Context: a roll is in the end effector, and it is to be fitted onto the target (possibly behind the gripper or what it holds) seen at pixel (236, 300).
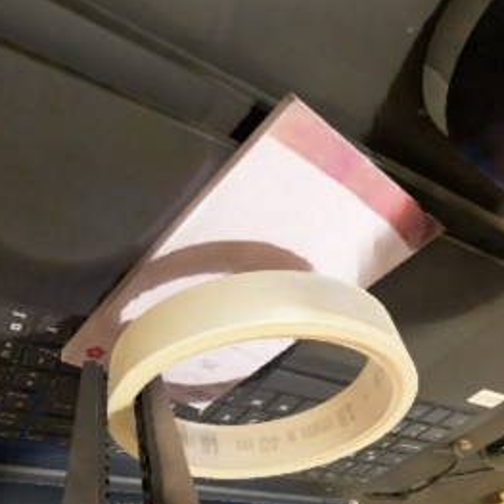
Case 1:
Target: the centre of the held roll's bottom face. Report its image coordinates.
[248, 368]
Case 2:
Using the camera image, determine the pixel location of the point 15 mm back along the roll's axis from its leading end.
[254, 405]
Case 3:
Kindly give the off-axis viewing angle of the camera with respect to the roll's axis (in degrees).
54.9°
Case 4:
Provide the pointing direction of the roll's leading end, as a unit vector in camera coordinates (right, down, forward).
[-0.02, -0.69, 0.72]
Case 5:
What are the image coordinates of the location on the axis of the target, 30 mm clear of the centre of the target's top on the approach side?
[254, 360]
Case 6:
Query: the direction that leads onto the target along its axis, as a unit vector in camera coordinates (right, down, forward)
[-0.11, -0.69, 0.72]
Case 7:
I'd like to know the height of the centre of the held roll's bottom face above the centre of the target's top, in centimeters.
3.24 cm
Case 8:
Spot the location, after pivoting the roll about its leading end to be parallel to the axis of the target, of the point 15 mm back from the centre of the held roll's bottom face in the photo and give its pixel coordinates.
[258, 405]
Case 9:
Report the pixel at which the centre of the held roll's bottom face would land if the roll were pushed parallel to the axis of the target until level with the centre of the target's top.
[229, 302]
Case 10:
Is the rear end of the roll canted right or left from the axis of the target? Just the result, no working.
left
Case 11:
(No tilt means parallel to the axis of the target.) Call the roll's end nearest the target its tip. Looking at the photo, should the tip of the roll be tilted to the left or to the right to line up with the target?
To the left.
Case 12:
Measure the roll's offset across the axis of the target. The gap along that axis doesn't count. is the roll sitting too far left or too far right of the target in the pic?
too far left
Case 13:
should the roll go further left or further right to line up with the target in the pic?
further right
